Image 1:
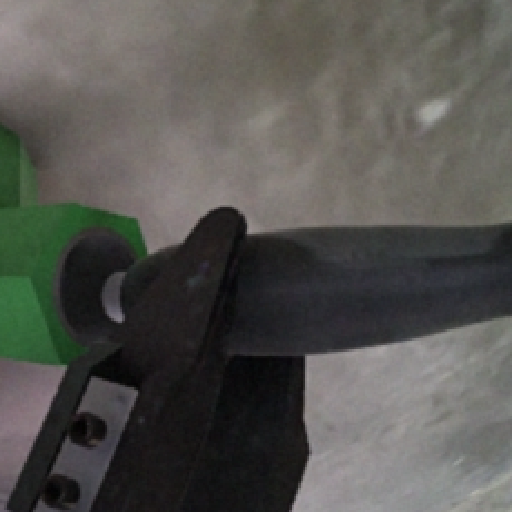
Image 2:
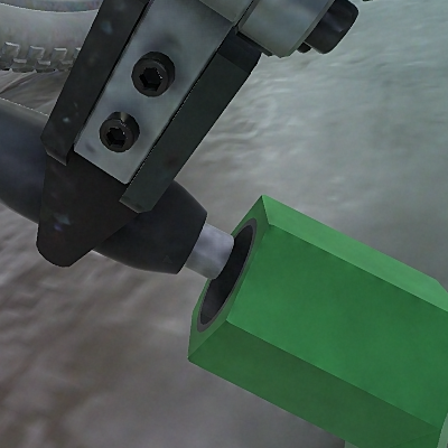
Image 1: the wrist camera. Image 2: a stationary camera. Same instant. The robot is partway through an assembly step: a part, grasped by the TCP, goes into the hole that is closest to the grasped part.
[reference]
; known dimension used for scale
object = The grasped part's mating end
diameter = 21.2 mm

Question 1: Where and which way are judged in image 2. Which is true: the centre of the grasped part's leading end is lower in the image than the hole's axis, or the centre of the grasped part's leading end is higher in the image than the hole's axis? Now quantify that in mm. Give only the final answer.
Higher, 2.6 mm

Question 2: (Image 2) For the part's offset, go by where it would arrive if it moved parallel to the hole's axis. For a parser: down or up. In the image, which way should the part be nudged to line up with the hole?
down

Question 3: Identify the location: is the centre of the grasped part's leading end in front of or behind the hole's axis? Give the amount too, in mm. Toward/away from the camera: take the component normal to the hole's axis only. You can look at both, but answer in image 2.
Behind, 3.0 mm

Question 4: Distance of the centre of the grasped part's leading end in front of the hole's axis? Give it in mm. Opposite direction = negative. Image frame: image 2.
-3.0
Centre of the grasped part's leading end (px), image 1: (118, 296)
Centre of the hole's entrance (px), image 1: (101, 288)
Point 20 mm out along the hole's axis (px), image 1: (178, 287)
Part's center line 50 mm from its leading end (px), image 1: (343, 288)
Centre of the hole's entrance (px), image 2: (225, 274)
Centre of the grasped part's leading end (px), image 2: (223, 258)
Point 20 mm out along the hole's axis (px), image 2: (138, 230)
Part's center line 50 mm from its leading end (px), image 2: (12, 154)
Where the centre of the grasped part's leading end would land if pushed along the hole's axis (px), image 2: (228, 261)
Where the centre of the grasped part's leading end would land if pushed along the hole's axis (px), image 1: (114, 296)

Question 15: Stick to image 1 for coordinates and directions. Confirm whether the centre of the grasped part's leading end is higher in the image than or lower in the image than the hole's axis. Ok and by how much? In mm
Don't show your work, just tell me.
Lower, 1.7 mm

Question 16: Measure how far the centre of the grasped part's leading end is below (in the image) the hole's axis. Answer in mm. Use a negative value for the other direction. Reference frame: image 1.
+1.7
